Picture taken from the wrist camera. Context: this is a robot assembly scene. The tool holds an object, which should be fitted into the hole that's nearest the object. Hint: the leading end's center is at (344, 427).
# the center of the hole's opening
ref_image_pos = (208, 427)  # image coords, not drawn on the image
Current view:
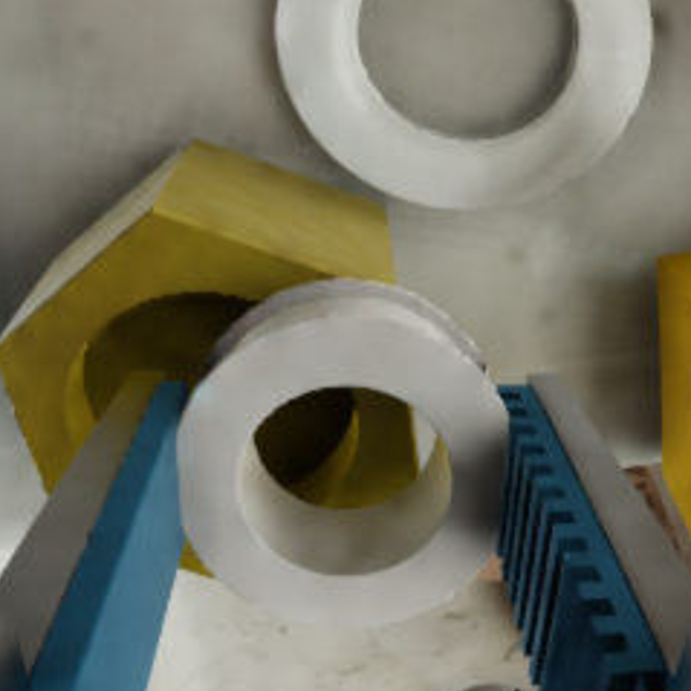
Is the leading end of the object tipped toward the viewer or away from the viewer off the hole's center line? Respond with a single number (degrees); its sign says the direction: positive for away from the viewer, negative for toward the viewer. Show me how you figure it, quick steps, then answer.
Leading end at (344, 427)
10 mm back along its center line: (344, 463)
If it were straight, that would be at (344, 478)
The difference has a component of 13.6 px toward the viewer
At about 7.36 px/mm, that's 13.6 / 7.36 = 1.8 mm
Its tail end leans asin(1.8 / 10) = 10° that way, so its leading end points away from the viewer
=> 10
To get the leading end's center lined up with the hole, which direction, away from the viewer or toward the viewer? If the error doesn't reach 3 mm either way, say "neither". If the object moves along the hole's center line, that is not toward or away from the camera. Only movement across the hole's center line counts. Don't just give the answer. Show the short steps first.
Leading end at (344, 427), hole at (208, 427)
Gap along the axis ≈ 4.0 mm
Pushed straight in, it lands at (344, 409)
Its miss has a component of 33.7 px toward the viewer
Scale that way ≈ 6.7 px/mm
Offset = 33.7 / 6.7 = 5.0 mm
=> away
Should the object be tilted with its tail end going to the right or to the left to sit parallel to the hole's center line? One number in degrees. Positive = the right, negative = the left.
1
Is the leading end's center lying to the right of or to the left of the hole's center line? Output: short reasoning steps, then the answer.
Leading end at (344, 427), hole at (208, 427)
Gap along the axis ≈ 4.0 mm
Pushed straight in, it lands at (344, 409)
Its miss has a component of 132.6 px to the right
Scale that way ≈ 8.03 px/mm
Offset = 132.6 / 8.03 = 16.5 mm
=> right
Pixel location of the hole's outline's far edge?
(202, 538)
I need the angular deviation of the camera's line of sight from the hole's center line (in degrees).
35
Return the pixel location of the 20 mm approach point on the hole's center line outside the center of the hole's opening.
(185, 531)
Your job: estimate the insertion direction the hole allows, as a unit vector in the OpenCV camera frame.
[0.00, -0.50, 0.87]
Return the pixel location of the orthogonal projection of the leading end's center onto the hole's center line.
(204, 446)
